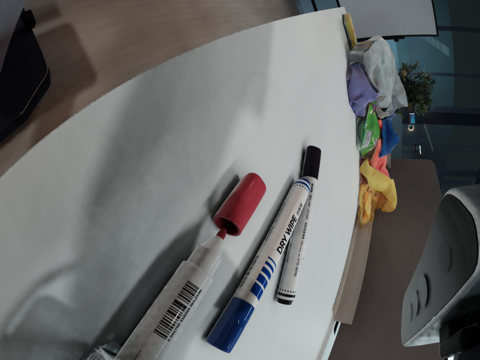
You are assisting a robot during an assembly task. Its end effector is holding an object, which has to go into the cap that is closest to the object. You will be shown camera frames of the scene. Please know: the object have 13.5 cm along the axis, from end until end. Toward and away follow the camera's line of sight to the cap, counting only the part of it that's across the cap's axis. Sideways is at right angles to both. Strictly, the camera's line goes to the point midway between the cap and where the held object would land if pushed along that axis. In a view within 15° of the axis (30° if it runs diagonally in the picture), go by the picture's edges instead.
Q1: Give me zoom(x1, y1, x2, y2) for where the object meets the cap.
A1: zoom(170, 180, 270, 280)
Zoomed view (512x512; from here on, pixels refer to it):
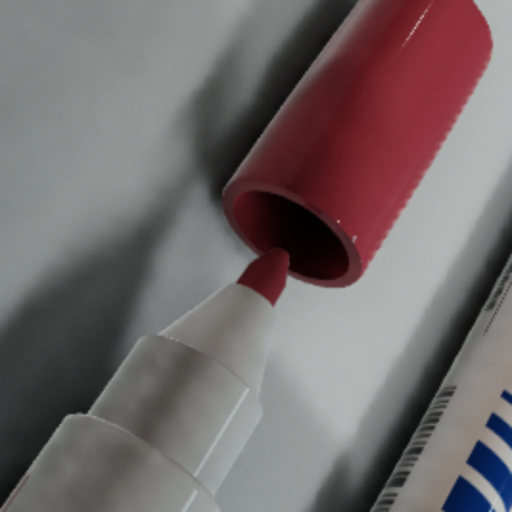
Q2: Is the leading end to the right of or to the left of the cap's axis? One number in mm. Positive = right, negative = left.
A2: 0.2
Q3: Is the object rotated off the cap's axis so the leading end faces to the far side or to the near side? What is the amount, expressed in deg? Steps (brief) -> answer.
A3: Leading end at [283, 250]
20 mm back along its center line: [165, 431]
If it were straight, that would be at [162, 429]
The difference has a component of 0.7 px to the far side
At about 3.48 px/mm, that's 0.7 / 3.48 = 0.2 mm
Its back end leans asin(0.2 / 20) = 1° that way, so its leading end points to the near side
Final answer: 1° to the near side
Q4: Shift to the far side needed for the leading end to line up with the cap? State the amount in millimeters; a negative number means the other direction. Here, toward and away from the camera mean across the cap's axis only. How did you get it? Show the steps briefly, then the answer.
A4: Leading end at [283, 250], cap at [290, 236]
Gap along the axis ≈ 2.9 mm
Pushed straight in, it lands at [299, 226]
Its miss has a component of 13.0 px to the near side
Scale that way ≈ 5.17 px/mm
Offset = 13.0 / 5.17 = 2.5 mm
Final answer: 2.5
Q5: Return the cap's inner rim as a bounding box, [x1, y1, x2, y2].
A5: [233, 190, 349, 279]
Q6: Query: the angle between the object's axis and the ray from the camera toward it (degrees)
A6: 63
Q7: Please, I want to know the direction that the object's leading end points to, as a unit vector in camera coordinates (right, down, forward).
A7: [0.45, -0.64, 0.62]
